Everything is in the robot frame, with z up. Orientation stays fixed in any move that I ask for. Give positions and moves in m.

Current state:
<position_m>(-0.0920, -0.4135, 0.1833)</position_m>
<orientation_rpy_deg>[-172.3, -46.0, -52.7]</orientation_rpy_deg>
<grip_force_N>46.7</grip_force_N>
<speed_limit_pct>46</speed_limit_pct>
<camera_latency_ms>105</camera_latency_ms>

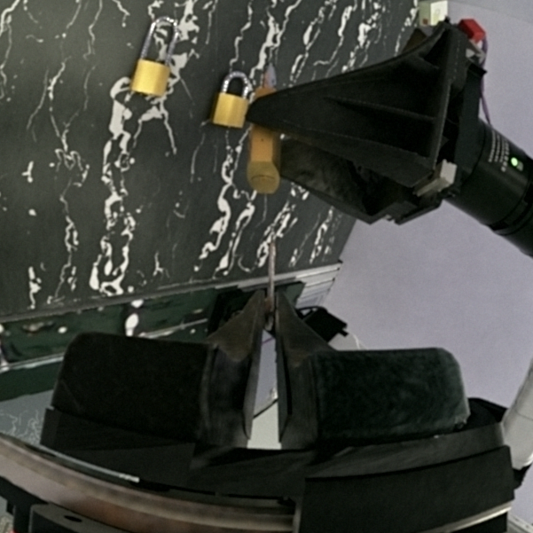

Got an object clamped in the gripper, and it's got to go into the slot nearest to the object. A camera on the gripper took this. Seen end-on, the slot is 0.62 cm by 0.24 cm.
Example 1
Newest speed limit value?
46%
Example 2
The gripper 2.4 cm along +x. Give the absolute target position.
(-0.0680, -0.4135, 0.1833)
